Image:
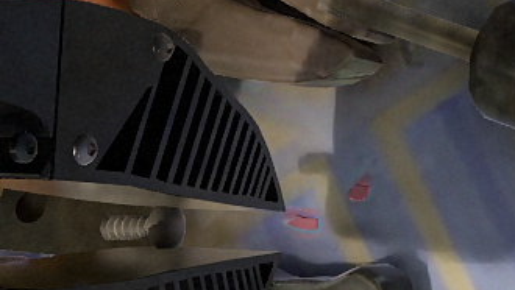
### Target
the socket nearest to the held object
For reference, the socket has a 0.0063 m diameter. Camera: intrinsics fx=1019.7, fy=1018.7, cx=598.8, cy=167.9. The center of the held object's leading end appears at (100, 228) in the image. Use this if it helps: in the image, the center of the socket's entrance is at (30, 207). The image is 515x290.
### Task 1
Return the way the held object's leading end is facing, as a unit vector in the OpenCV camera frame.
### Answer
[-0.97, 0.03, 0.26]
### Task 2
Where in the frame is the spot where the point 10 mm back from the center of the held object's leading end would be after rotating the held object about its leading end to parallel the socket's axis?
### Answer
(140, 240)
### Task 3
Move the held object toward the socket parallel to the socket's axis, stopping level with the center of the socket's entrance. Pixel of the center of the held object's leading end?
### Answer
(27, 205)
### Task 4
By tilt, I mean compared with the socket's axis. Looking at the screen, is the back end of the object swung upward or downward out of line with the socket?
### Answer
upward
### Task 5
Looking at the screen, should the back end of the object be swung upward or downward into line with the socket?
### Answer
downward
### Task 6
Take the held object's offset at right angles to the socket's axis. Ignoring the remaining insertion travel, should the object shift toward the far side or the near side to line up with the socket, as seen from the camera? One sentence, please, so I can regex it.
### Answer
It should shift toward the far side.
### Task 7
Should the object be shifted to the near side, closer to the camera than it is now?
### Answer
No
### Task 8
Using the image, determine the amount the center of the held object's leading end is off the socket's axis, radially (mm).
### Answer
1
